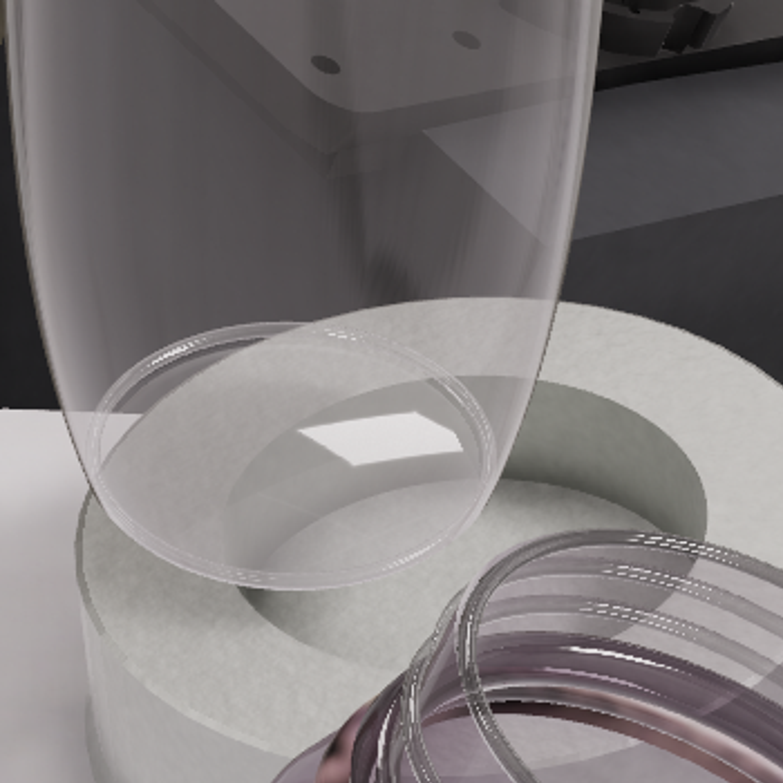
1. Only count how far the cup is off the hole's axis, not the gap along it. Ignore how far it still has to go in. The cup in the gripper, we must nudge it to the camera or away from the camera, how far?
To the camera, 7.6 mm.
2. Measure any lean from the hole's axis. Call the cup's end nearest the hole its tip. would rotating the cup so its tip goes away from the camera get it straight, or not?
no
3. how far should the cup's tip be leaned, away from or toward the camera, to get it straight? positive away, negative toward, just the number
-2.7°
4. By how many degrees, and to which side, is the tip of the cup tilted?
5.1° to the left
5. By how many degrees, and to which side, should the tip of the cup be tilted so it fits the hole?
5.1° to the right
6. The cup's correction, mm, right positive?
25.5 mm
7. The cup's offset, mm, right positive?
-25.5 mm
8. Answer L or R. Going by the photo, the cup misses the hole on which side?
L
